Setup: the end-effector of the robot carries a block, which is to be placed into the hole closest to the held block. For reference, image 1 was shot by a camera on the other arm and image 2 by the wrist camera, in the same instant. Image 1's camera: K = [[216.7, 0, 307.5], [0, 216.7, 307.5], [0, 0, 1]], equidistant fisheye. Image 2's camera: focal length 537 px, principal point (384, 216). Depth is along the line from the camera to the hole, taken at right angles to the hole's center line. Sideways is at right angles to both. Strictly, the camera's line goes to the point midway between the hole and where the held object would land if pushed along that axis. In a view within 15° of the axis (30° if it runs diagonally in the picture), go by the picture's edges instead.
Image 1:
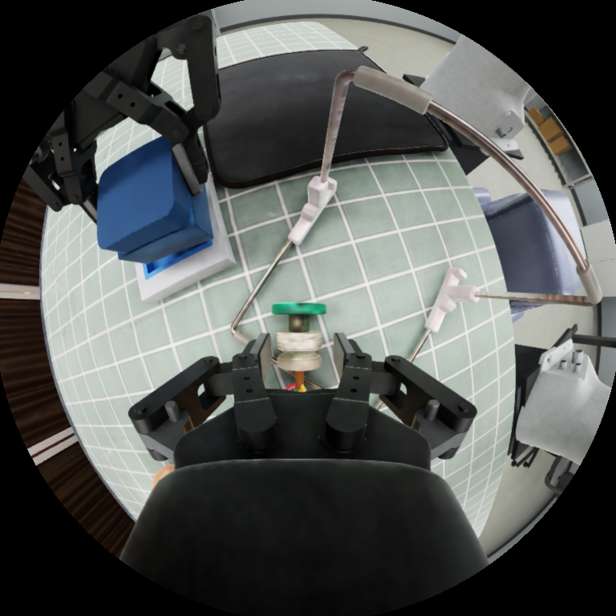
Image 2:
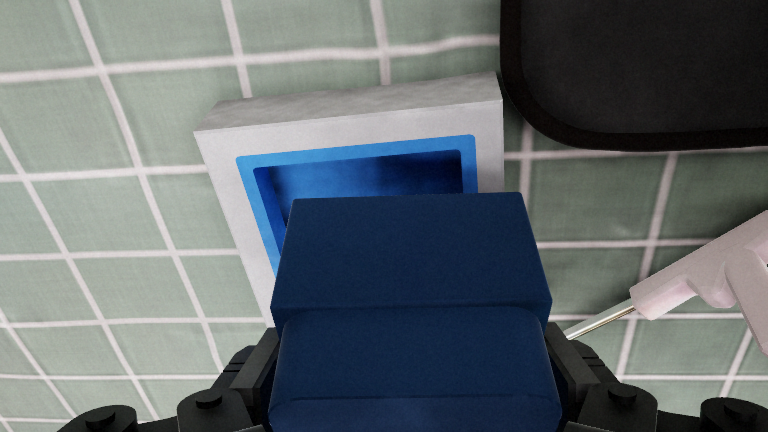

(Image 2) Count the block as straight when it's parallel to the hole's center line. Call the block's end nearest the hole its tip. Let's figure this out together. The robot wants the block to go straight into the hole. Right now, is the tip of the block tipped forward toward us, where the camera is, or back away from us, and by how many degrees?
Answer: Forward toward us, 6 degrees.
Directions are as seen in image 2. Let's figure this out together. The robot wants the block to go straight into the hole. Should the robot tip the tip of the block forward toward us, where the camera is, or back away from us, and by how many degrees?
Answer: Back away from us, 6 degrees.
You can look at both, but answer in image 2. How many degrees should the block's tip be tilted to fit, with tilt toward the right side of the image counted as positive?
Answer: 4°
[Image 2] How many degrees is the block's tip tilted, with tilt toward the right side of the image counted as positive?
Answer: -4°
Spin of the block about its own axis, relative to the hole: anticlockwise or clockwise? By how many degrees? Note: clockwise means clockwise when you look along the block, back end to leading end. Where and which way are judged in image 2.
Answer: clockwise, 6°
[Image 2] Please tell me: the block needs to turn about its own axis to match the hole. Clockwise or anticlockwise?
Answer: anticlockwise
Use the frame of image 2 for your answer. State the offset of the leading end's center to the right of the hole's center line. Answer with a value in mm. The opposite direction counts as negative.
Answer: 13
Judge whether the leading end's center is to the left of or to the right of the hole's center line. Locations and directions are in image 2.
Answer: right
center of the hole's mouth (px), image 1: (169, 226)
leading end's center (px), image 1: (173, 215)
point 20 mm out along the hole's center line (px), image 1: (156, 218)
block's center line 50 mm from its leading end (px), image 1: (138, 193)
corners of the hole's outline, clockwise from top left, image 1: (140, 215), (194, 182), (207, 242), (148, 274)
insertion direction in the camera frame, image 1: [-0.02, 0.00, 1.00]
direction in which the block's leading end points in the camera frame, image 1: [-0.11, -0.09, 0.99]
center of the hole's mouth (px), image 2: (369, 242)
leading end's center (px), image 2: (408, 272)
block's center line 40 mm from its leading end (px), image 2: (411, 388)
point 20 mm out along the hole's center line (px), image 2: (363, 282)
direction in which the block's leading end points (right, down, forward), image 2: [0.01, -0.66, 0.75]
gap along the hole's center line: 14 mm
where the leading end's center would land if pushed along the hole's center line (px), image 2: (409, 244)
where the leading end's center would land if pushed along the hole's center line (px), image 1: (181, 221)
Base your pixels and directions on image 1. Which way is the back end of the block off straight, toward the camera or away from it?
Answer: Toward the camera, by 7°.
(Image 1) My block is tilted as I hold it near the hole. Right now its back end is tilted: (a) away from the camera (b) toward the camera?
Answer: b
